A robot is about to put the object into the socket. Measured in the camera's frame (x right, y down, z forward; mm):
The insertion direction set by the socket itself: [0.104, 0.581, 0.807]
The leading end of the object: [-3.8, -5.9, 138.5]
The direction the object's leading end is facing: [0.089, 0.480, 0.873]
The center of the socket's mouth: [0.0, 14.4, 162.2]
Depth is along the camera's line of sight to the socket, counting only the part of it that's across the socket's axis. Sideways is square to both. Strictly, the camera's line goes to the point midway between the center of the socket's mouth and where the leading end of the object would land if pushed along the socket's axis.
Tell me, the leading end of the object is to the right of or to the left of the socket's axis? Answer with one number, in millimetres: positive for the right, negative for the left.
0.0
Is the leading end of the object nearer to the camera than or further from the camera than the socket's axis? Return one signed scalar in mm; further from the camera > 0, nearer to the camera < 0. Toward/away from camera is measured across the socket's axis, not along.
2.7
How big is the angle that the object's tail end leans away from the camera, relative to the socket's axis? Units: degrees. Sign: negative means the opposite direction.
-7
